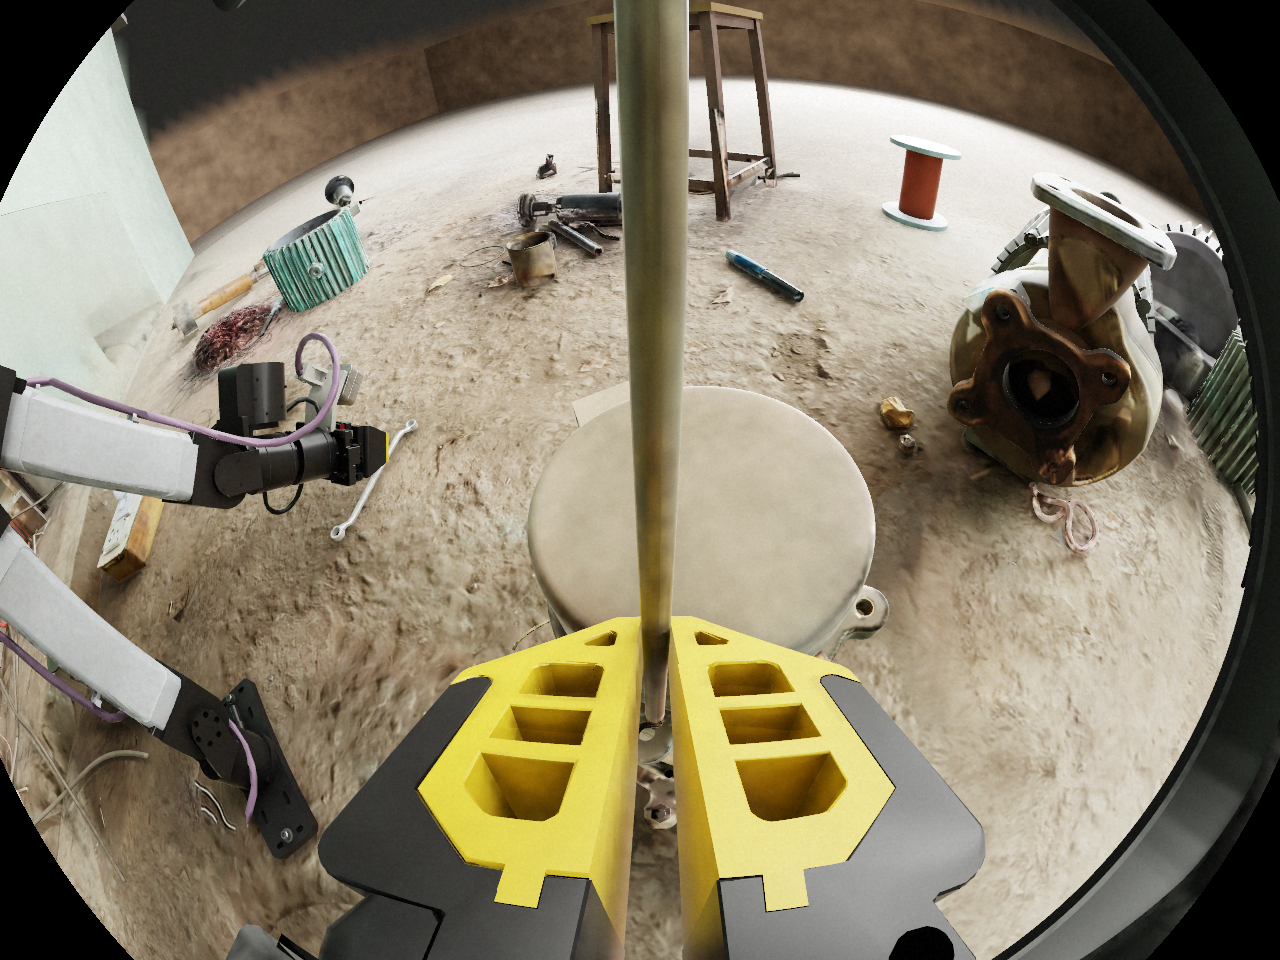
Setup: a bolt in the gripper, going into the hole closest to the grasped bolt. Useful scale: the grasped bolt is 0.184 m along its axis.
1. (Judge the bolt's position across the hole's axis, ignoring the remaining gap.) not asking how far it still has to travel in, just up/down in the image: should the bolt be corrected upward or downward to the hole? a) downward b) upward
a
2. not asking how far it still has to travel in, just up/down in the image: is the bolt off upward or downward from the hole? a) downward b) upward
b
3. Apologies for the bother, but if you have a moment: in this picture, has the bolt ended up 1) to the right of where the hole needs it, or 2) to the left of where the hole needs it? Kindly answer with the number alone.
1
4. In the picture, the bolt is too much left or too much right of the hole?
Too much right
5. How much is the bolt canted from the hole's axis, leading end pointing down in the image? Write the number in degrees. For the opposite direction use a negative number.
5
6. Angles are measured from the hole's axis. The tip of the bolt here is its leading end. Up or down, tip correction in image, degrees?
Up 5°
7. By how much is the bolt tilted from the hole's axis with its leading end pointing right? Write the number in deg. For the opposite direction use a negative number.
-4
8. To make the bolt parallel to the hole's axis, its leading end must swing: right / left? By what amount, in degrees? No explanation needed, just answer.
right, 4°
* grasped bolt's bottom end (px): (654, 721)
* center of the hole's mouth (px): (645, 731)
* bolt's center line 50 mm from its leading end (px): (655, 656)
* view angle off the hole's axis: 11°
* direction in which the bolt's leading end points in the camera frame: [0.02, 0.70, 0.72]
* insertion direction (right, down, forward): [0.10, 0.63, 0.77]
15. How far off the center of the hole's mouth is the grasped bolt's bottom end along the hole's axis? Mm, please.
Can't tell exactly when looking along the axis: probably 2 to 19 mm. A look from the side would settle it.
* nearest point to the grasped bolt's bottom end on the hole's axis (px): (643, 728)
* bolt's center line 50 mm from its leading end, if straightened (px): (636, 675)
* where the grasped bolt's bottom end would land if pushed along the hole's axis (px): (656, 724)
